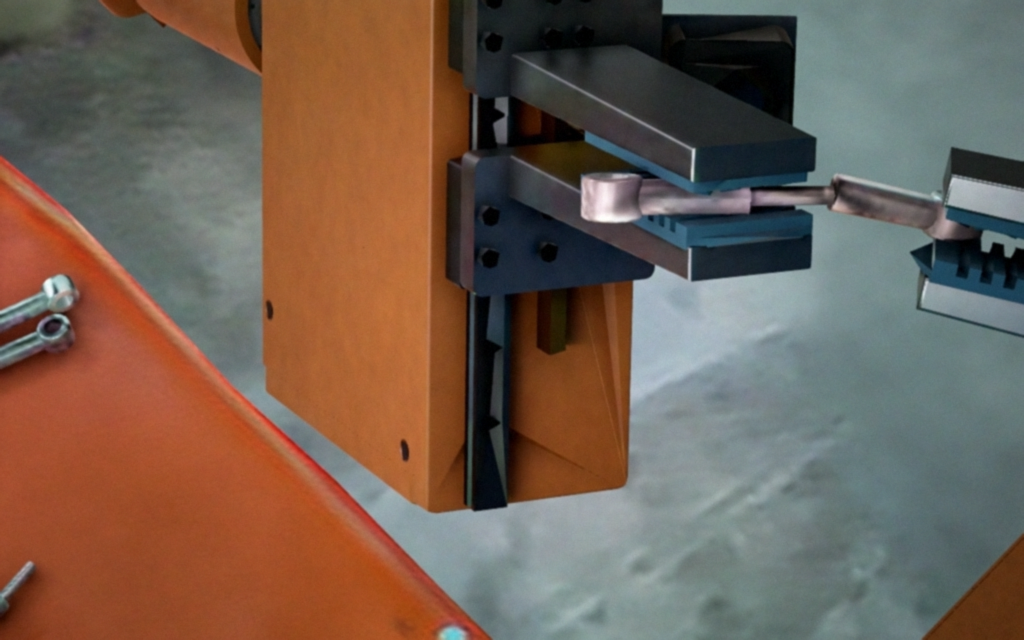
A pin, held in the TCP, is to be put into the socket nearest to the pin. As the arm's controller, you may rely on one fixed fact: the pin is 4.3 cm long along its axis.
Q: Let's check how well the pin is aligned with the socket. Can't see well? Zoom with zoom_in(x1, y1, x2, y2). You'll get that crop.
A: zoom_in(650, 70, 900, 320)
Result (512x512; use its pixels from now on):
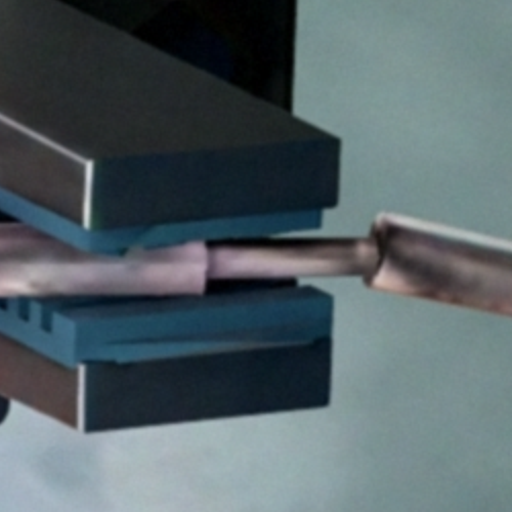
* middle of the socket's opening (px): (376, 249)
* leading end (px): (378, 256)
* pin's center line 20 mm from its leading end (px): (137, 258)
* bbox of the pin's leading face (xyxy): [374, 237, 381, 275]
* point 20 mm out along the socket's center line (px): (144, 206)
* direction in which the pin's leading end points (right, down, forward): [1.00, -0.01, 0.08]
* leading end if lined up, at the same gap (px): (369, 248)
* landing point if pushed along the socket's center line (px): (385, 257)

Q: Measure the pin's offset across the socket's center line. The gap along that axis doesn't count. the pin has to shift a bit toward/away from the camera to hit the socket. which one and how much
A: away, 3.6 mm

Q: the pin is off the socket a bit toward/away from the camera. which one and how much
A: toward, 3.6 mm

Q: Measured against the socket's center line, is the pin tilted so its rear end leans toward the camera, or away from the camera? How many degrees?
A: away, 3°

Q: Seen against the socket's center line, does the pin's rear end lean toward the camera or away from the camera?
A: away
